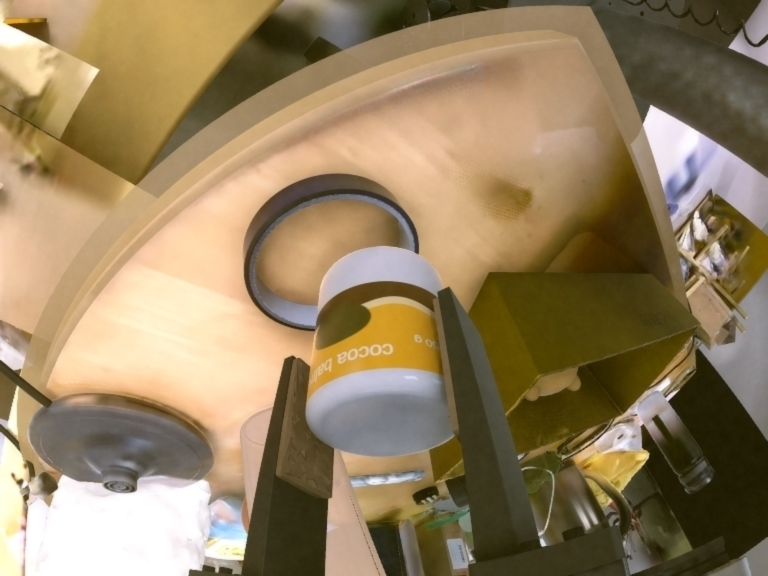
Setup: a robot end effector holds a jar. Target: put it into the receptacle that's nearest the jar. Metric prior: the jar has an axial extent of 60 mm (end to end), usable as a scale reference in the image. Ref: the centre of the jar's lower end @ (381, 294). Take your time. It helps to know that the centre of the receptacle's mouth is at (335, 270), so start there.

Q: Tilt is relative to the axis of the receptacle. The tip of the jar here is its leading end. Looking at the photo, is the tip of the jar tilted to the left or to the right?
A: To the right.

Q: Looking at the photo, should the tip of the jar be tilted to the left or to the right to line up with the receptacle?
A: To the left.

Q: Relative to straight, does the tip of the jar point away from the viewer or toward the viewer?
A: away

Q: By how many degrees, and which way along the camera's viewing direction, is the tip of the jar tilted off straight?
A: 4° away from the camera

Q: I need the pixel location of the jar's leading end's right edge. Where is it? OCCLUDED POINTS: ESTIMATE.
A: (442, 281)

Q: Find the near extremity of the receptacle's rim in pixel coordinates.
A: (307, 206)

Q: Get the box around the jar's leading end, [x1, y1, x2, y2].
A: [320, 244, 442, 334]

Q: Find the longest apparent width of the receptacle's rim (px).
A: 159

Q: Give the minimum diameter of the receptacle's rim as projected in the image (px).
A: 121

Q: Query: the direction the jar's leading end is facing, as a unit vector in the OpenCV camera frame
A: [-0.04, -0.68, 0.73]

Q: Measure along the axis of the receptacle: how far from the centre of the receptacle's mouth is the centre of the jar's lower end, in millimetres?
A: 21.4 mm

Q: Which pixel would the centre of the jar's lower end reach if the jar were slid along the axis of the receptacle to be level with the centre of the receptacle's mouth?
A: (367, 262)

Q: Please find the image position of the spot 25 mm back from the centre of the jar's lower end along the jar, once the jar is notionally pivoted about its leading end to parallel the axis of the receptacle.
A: (402, 340)
